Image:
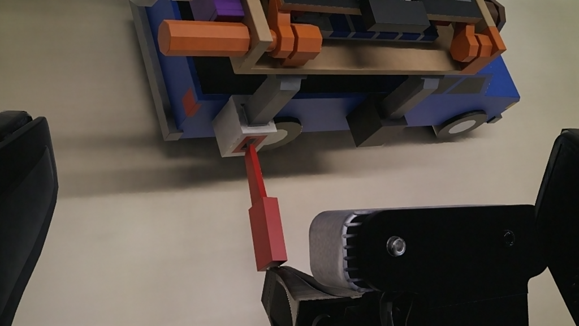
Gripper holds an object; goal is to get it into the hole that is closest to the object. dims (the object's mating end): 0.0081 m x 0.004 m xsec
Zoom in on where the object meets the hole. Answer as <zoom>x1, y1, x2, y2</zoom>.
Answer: <zoom>210, 90, 310, 190</zoom>
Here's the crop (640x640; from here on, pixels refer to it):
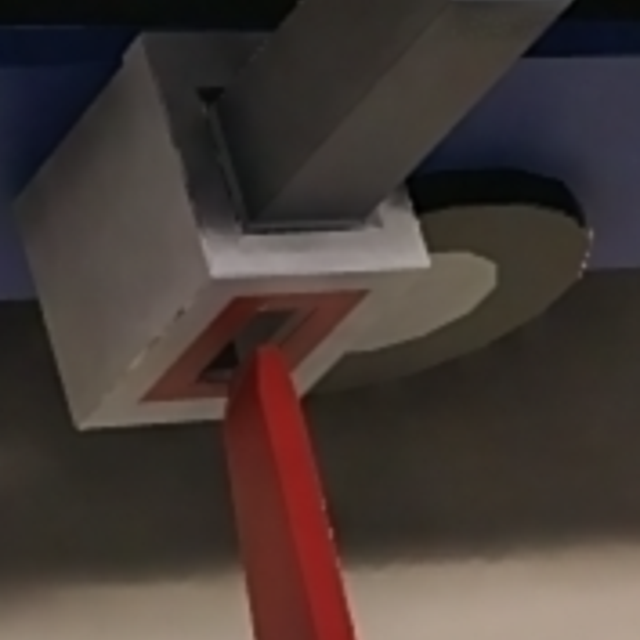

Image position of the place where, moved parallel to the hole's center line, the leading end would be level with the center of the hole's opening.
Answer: (249, 346)

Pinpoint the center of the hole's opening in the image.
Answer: (253, 346)

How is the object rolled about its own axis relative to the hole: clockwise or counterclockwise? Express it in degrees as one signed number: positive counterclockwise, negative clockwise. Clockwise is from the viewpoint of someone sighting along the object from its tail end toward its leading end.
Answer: 0.1

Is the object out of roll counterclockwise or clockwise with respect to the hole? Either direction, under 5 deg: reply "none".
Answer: none

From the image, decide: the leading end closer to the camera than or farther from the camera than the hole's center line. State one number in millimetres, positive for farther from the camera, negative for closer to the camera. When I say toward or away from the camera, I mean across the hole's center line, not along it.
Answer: 0

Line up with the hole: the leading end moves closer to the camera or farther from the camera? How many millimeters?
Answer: 0 mm

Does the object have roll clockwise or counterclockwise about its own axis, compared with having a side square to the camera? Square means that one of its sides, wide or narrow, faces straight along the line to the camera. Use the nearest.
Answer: Clockwise

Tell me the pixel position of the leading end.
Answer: (253, 359)

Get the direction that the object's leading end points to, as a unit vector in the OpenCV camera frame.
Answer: [-0.16, -0.90, 0.41]

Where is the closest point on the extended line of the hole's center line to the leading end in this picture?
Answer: (257, 359)

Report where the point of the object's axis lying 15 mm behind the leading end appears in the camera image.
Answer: (276, 512)

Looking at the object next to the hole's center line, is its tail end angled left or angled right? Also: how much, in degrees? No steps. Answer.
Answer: 6.4 deg left

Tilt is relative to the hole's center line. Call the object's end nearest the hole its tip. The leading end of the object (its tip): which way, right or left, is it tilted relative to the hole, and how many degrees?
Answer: Right, 6.4°

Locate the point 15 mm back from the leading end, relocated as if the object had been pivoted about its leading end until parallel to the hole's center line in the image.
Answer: (296, 513)

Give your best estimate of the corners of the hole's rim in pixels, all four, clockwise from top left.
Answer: (261, 312), (311, 310), (246, 378), (197, 380)

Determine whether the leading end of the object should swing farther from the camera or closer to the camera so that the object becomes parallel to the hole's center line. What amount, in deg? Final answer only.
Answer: 4.3 deg closer

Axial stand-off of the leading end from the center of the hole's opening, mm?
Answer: 1 mm
